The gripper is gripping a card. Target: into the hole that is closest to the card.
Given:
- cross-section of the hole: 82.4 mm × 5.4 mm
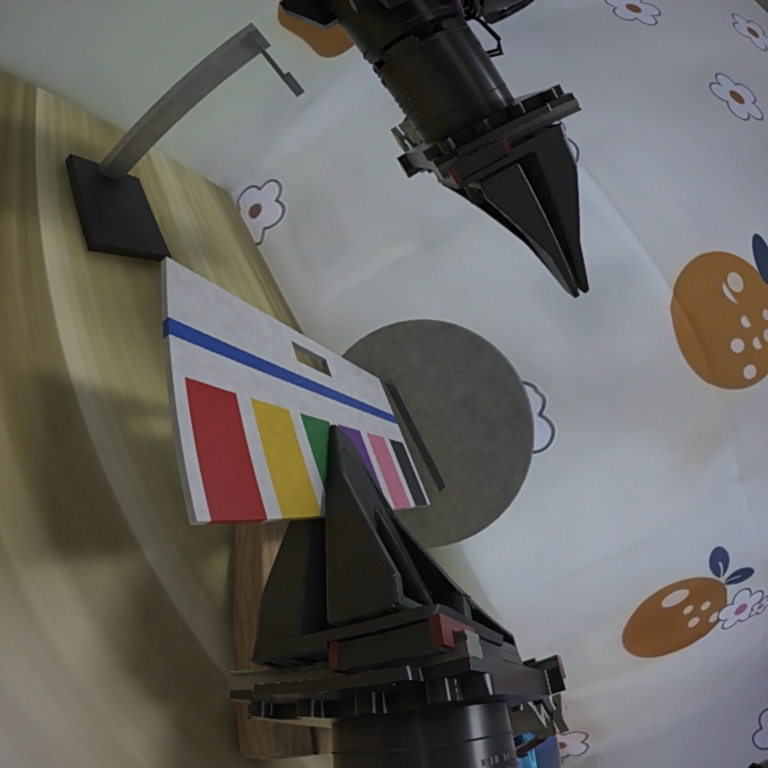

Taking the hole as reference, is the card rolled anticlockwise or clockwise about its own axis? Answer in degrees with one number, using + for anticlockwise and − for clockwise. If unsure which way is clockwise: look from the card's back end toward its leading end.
-1.4
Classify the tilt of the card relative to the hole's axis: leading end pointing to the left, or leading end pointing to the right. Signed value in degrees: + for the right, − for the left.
+5.6
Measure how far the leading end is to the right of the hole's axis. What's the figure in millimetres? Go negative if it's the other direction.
+1.7
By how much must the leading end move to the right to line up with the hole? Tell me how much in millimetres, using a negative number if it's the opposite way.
-1.7
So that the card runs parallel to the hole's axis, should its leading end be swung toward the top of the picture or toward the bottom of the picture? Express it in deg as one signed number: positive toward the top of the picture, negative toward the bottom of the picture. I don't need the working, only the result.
+8.4
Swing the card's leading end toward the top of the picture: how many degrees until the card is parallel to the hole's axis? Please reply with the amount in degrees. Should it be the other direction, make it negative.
+8.4
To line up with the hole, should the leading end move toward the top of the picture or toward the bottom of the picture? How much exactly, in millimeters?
up, 2.2 mm
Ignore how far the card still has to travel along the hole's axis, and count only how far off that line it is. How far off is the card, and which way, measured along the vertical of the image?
2.2 mm toward the bottom
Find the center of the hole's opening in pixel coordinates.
(415, 434)
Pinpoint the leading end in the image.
(401, 439)
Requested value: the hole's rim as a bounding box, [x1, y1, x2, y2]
[384, 377, 447, 492]
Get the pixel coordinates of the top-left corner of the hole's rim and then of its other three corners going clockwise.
(384, 381), (390, 377), (447, 488), (439, 492)
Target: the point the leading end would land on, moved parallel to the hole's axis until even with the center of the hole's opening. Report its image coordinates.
(417, 437)
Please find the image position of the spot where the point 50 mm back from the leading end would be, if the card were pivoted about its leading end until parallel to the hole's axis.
(368, 443)
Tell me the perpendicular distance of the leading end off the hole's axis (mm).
2.8 mm
